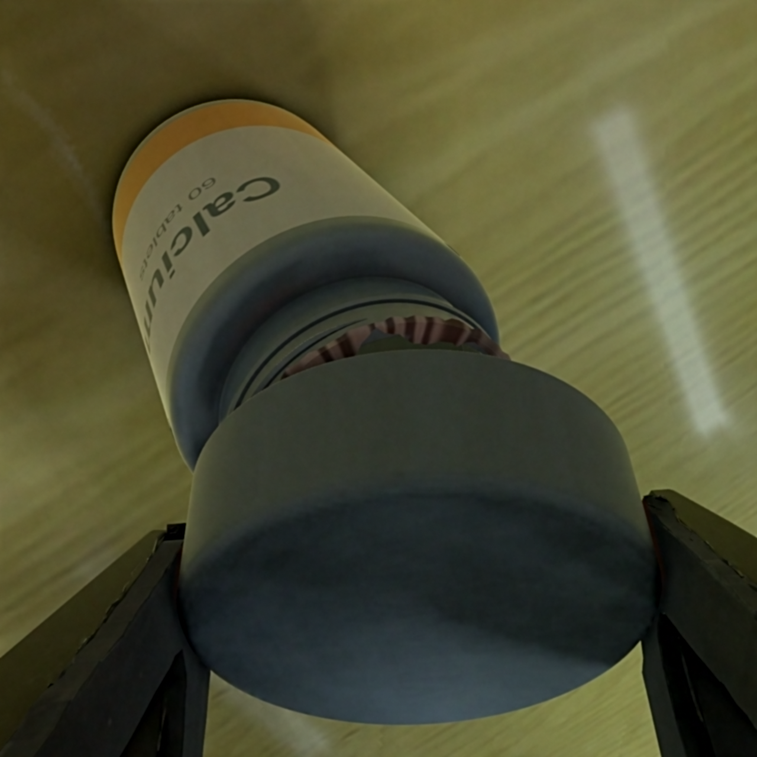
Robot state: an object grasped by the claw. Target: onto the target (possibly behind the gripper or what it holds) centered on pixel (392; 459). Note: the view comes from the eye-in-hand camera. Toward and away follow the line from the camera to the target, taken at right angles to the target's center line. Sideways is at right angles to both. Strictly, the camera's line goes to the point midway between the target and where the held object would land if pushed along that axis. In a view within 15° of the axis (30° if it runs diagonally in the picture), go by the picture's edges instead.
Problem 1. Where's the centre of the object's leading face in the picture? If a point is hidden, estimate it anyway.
(411, 503)

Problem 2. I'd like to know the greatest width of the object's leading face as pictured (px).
439 px

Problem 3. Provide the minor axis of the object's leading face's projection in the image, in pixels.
264 px

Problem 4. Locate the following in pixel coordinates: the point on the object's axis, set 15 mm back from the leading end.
(418, 619)

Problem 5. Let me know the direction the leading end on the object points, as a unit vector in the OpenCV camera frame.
[-0.02, -0.71, 0.70]

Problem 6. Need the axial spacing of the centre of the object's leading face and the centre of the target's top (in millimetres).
11.2 mm

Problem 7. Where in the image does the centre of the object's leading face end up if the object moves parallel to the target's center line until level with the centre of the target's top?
(377, 450)

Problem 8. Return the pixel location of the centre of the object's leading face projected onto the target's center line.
(427, 512)

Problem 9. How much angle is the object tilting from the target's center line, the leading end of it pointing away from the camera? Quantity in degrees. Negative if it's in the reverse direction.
-5

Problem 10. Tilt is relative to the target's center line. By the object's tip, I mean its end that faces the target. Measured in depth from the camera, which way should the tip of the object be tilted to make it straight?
Away from the camera

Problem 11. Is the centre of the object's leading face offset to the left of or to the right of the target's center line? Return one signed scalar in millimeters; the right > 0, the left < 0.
-1.0

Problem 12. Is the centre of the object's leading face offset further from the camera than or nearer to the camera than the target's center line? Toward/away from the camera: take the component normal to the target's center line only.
nearer

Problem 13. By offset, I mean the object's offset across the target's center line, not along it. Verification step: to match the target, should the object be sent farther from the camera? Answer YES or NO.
YES

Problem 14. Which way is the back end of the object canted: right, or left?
It's canted left.
